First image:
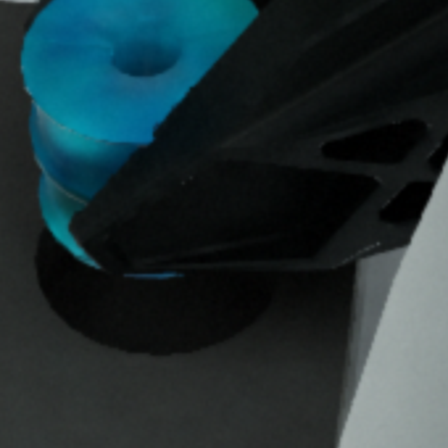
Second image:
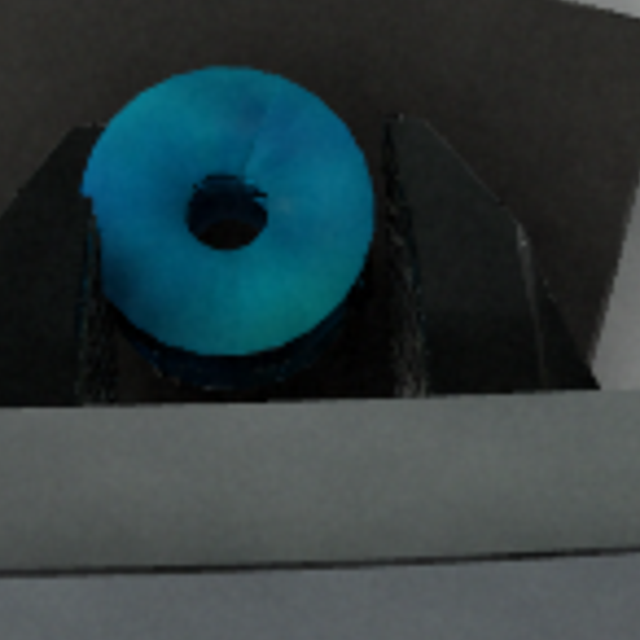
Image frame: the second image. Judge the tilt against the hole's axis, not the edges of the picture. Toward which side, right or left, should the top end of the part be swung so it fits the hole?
left

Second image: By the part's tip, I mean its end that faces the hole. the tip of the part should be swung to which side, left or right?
right

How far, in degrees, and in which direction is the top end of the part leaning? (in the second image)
3° to the right

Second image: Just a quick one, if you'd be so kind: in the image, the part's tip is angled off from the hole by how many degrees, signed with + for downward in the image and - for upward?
+4°

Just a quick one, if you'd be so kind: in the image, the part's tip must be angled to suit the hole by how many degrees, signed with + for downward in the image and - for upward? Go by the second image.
-4°

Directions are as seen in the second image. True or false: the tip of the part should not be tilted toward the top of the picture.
False
